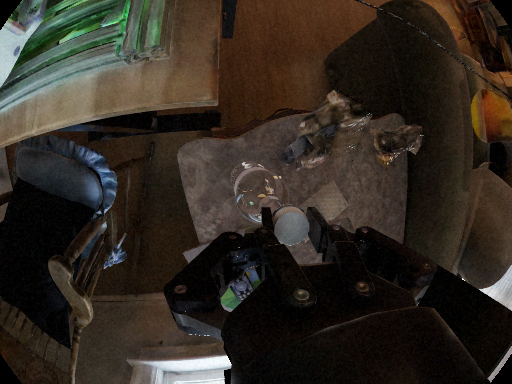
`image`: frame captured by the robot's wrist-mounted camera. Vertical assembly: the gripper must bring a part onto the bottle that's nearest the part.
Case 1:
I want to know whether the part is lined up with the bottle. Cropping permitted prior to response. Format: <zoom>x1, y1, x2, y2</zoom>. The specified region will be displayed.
<zoom>220, 170, 320, 270</zoom>
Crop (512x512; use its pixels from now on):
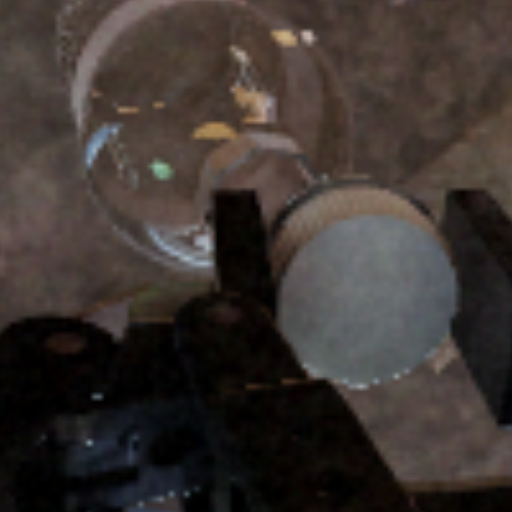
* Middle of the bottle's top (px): (267, 205)
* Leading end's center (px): (351, 267)
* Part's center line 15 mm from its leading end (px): (368, 300)
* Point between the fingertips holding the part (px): (349, 247)
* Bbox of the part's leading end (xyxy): [256, 175, 443, 355]
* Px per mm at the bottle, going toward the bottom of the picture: 4.9
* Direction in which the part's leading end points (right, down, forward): [-0.02, -0.19, 0.98]
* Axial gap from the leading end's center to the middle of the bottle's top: 37 mm
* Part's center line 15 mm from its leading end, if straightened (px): (382, 304)
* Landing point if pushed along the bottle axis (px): (291, 196)
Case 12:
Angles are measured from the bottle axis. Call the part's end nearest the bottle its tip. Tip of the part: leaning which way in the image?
Right
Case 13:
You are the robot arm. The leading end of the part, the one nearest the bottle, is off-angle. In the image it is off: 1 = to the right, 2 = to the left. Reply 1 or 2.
1
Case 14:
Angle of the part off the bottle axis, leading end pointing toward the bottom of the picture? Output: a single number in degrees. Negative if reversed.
2.8
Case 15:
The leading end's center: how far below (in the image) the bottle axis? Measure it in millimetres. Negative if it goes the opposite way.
-2
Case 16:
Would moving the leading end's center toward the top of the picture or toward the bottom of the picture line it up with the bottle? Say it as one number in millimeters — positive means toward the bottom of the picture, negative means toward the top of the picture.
2
